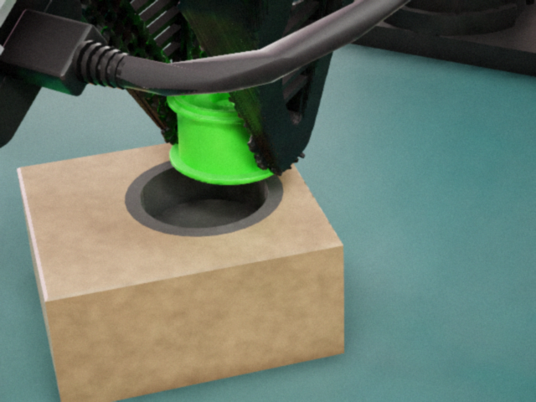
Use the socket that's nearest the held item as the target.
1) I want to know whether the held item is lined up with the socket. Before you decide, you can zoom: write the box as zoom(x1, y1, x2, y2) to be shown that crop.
zoom(60, 30, 360, 330)
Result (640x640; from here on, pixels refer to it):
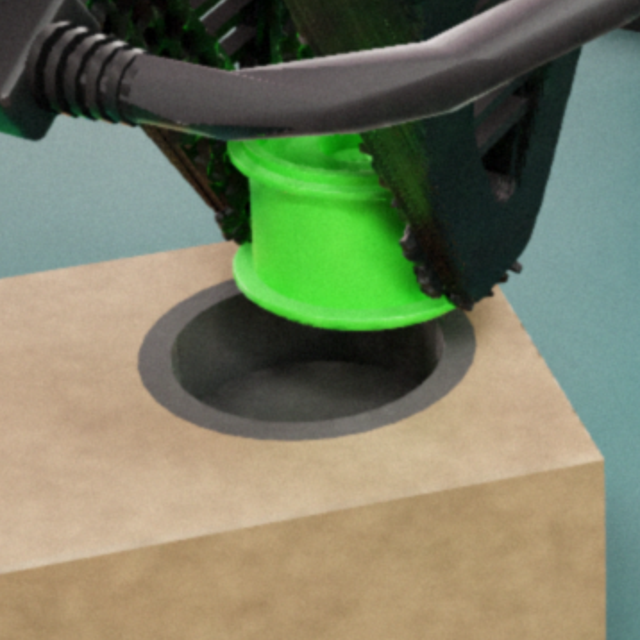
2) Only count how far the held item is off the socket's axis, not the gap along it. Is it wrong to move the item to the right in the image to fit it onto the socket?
Yes
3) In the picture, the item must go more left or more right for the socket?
More left
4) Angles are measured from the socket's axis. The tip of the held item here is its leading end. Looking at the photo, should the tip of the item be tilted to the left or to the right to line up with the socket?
To the right.
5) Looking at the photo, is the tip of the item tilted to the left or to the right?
To the left.
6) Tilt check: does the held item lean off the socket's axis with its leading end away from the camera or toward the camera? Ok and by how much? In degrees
toward, 2.6°
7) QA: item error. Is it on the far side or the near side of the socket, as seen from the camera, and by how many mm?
Far side, 7.3 mm
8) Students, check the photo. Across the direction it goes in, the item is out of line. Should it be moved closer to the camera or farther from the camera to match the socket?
Closer
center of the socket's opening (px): [307, 348]
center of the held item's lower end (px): [363, 276]
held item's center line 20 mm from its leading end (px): [359, 138]
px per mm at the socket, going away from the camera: 3.9
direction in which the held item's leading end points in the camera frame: [0.01, 0.88, 0.48]
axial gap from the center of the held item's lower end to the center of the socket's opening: 0.61 cm
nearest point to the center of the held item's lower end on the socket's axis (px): [304, 308]
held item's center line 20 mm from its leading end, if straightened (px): [354, 142]
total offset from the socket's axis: 1.09 cm
